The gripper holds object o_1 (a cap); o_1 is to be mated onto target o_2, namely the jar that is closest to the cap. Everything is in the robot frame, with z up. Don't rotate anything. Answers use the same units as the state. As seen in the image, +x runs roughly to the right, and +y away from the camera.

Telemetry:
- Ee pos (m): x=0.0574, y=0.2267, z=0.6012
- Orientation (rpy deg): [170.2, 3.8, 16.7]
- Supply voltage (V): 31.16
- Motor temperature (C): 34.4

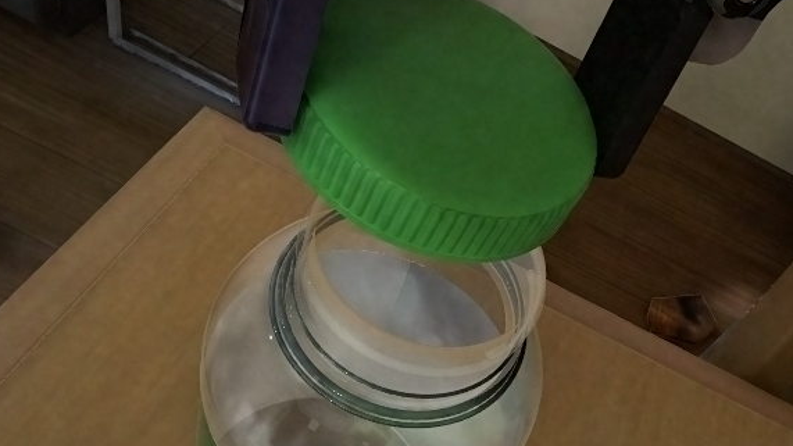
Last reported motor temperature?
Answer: 34.4 C

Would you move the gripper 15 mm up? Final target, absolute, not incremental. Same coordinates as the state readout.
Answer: x=0.0574, y=0.2267, z=0.6162
